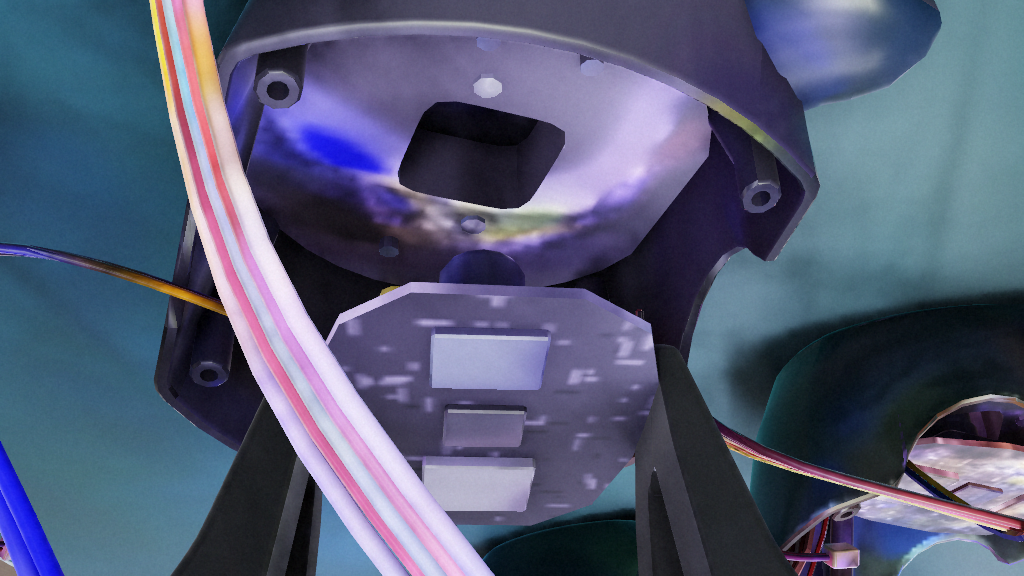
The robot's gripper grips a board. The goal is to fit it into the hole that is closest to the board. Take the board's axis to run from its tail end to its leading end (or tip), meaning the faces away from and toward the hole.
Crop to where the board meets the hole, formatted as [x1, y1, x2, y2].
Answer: [230, 46, 760, 576]
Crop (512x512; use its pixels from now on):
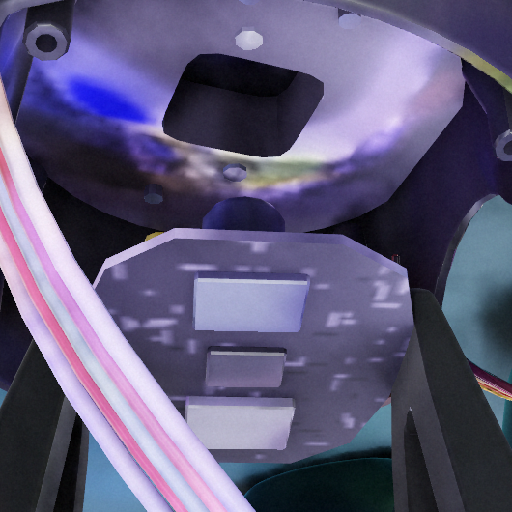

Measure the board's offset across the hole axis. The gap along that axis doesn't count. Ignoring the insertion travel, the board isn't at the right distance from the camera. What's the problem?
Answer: It's too far from the camera.

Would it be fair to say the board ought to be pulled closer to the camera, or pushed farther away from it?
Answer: pulled
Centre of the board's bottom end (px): [243, 216]
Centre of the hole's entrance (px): [241, 108]
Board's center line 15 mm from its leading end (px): [243, 307]
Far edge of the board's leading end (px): [243, 239]
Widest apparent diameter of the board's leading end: 82 px
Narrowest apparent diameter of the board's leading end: 46 px
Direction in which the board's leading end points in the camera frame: [-0.02, -0.84, 0.55]
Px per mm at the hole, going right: 6.7
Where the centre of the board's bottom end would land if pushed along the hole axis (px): [242, 129]
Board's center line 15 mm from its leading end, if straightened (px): [244, 307]
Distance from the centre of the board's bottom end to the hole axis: 4.9 mm
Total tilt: 0.3°
